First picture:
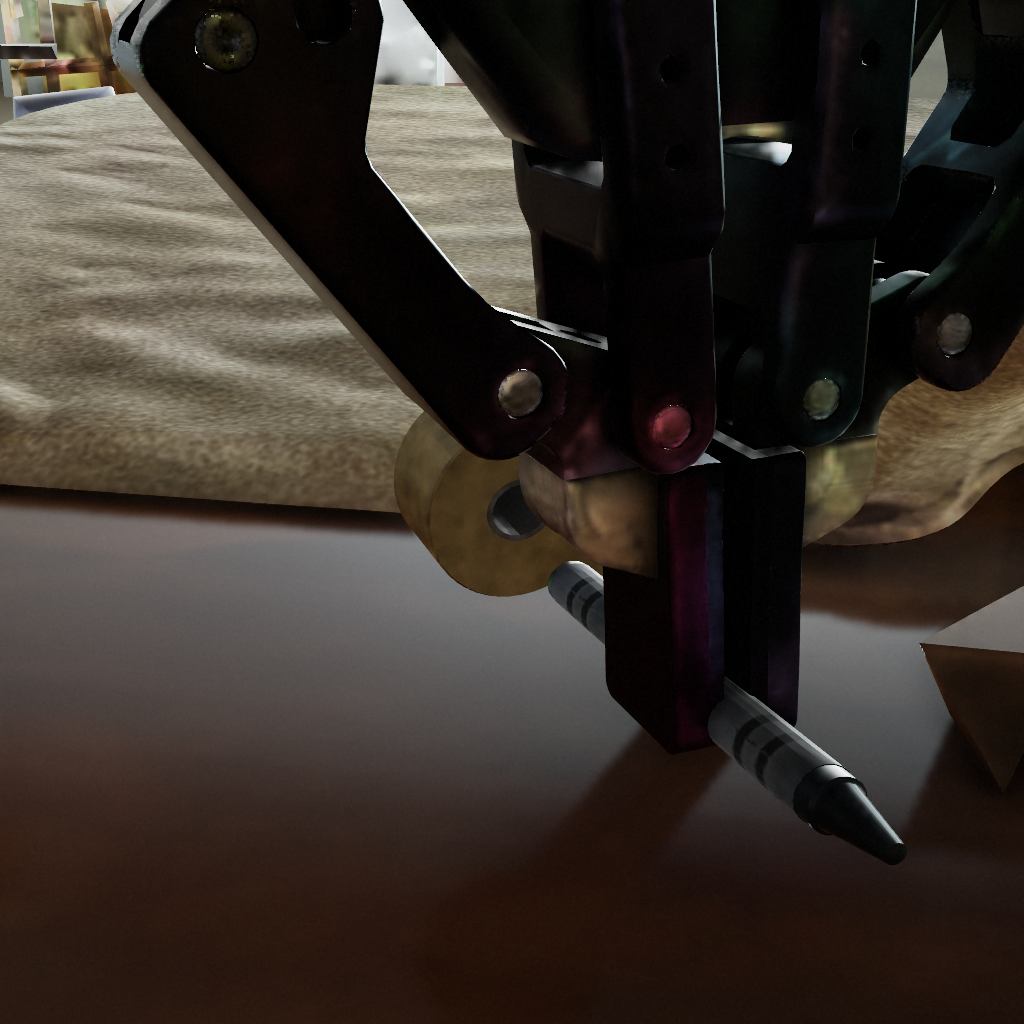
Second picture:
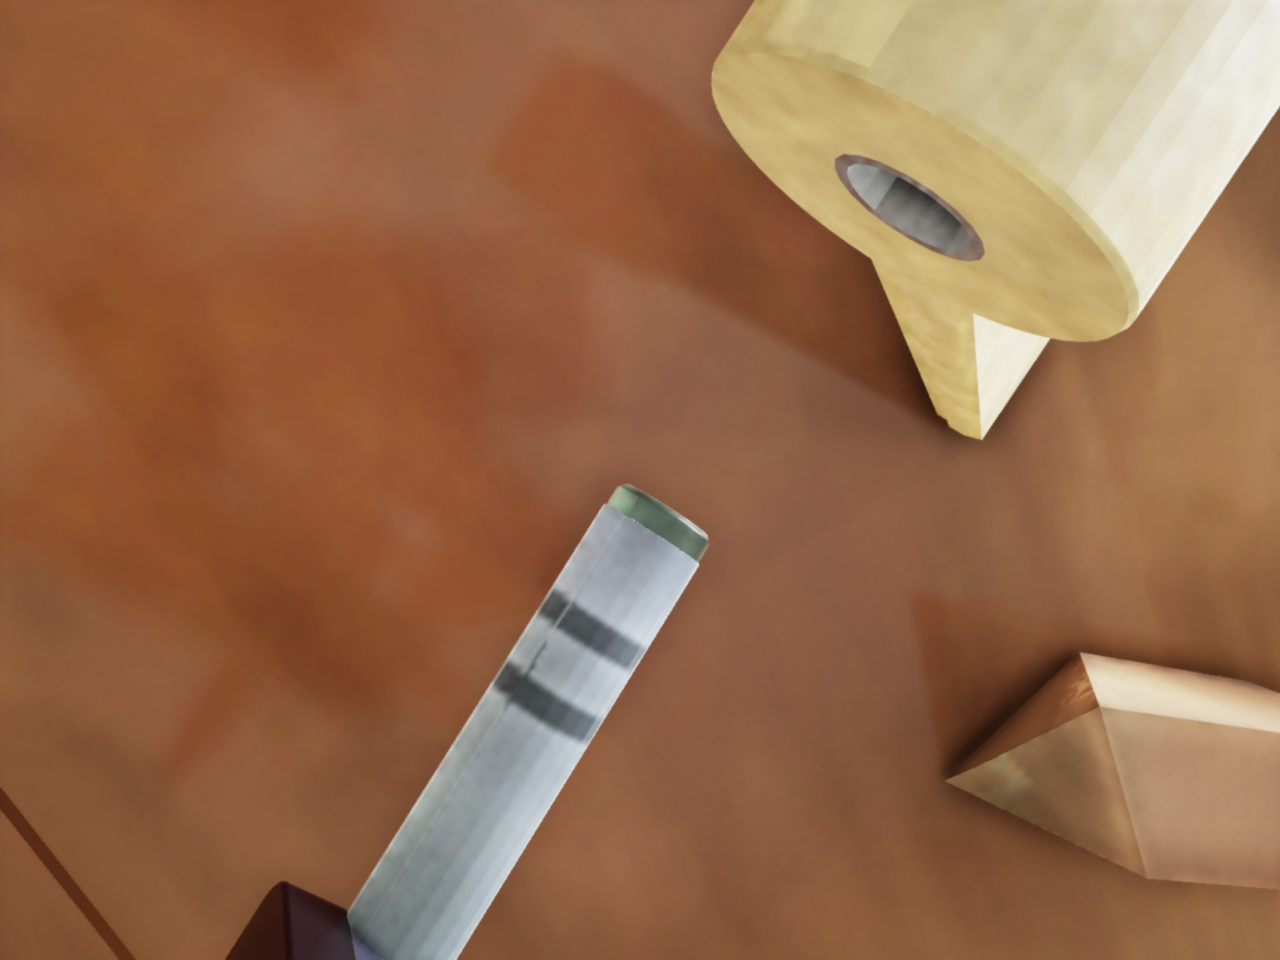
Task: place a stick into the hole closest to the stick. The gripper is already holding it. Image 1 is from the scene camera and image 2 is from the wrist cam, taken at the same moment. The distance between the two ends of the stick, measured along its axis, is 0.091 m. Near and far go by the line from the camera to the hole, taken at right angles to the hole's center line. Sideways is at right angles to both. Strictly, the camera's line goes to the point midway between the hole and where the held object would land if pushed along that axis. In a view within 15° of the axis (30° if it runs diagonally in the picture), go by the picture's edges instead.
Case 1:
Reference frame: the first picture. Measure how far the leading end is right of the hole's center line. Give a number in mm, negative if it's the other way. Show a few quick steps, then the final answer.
Leading end at (569, 581), hole at (520, 510)
Gap along the axis ≈ 26.5 mm
Pushed straight in, it lands at (508, 515)
Its miss has a component of 12.9 px left
Scale that way ≈ 5.87 px/mm
Offset = 12.9 / 5.87 = 2.2 mm
Answer: -2.2
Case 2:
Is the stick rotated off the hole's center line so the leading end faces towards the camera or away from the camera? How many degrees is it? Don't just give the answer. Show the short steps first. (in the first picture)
If it were straight, the stick would be seen about 35° from end-on
It's seen about 29° from end-on
Its tail end leans 35 - 29 = 6° towards the camera, so its leading end points away from the camera
Answer: 6° away
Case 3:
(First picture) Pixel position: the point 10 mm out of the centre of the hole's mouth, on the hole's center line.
(542, 533)
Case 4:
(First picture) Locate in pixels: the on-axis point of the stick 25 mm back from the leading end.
(635, 637)
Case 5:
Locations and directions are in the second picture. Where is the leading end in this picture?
(667, 509)
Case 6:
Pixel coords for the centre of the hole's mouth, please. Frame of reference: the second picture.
(907, 209)
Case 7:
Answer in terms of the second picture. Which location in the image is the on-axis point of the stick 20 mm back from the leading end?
(512, 758)
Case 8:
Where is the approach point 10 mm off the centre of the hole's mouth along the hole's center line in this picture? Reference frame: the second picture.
(827, 330)
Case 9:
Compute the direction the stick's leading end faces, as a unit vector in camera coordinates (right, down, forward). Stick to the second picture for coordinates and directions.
[0.53, -0.84, 0.09]
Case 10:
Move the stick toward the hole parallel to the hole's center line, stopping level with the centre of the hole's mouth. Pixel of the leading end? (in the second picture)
(879, 189)
